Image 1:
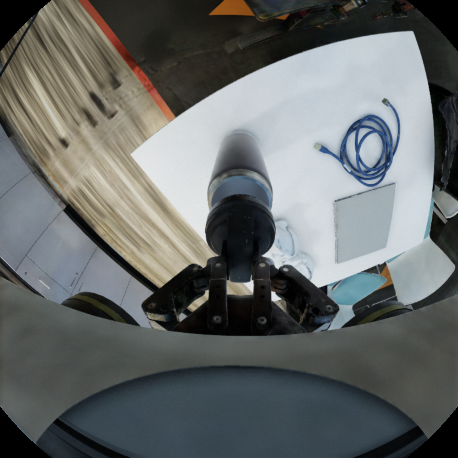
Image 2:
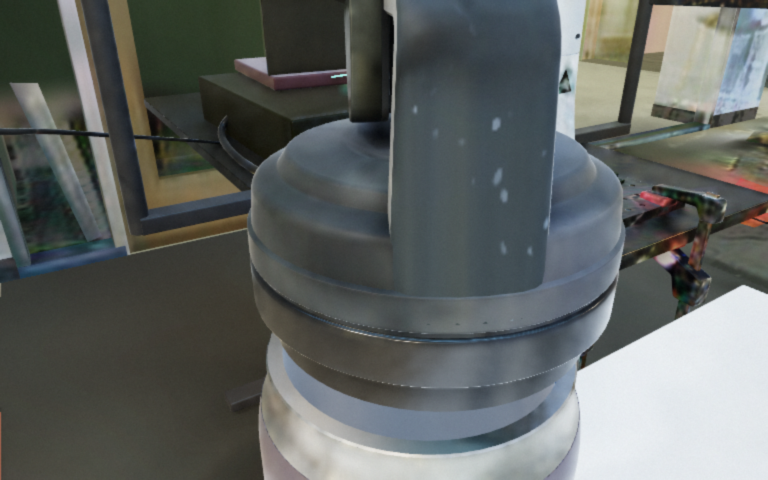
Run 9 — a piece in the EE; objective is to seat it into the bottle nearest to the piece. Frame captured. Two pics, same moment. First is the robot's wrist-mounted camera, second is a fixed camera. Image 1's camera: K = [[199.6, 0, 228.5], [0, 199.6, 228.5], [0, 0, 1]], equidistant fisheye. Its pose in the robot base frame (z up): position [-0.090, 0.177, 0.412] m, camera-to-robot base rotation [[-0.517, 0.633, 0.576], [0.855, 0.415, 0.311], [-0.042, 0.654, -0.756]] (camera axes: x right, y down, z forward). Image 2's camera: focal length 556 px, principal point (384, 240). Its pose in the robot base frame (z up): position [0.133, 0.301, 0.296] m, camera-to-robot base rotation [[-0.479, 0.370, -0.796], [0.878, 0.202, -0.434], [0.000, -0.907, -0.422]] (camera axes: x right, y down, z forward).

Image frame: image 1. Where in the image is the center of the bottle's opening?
(240, 204)

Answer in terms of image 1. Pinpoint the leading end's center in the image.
(240, 219)

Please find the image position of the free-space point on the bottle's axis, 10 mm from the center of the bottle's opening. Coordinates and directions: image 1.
(240, 209)

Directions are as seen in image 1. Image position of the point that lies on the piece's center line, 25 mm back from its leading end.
(240, 233)

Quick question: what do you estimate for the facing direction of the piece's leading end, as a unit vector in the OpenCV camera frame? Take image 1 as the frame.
[0.05, -0.65, 0.75]

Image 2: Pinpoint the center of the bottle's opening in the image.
(419, 339)

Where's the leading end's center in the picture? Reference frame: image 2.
(428, 306)

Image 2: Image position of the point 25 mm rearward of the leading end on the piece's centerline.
(431, 205)

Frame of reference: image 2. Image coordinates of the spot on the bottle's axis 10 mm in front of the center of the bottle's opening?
(420, 306)

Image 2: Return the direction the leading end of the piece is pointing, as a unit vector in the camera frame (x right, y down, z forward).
[0.00, 0.91, 0.42]

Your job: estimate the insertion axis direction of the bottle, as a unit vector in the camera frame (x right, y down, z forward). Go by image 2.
[0.00, 0.91, 0.42]

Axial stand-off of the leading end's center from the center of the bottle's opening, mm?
16.1 mm

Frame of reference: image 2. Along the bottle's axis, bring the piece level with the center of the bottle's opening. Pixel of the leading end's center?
(425, 363)

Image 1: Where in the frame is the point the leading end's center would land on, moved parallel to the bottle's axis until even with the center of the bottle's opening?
(240, 211)

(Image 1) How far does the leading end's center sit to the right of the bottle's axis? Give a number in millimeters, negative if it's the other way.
0.2

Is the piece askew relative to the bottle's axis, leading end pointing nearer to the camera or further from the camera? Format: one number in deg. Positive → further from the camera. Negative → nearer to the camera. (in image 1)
-0.1

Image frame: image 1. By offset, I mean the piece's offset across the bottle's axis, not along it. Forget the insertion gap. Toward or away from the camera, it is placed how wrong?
Too far away from the camera

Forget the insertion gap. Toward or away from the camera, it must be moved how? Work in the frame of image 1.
Toward the camera

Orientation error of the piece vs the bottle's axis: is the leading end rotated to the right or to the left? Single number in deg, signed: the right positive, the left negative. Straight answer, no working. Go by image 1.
0.2
